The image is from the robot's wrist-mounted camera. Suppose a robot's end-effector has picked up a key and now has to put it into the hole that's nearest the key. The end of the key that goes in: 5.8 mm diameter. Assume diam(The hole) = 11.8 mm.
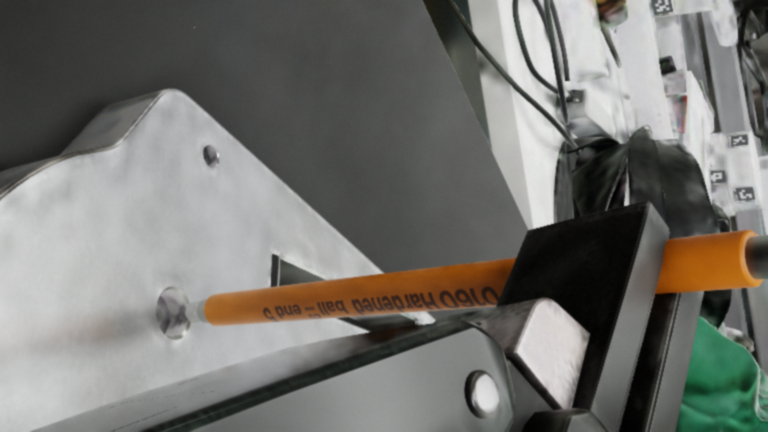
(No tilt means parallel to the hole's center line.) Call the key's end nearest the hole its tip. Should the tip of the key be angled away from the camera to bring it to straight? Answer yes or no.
no
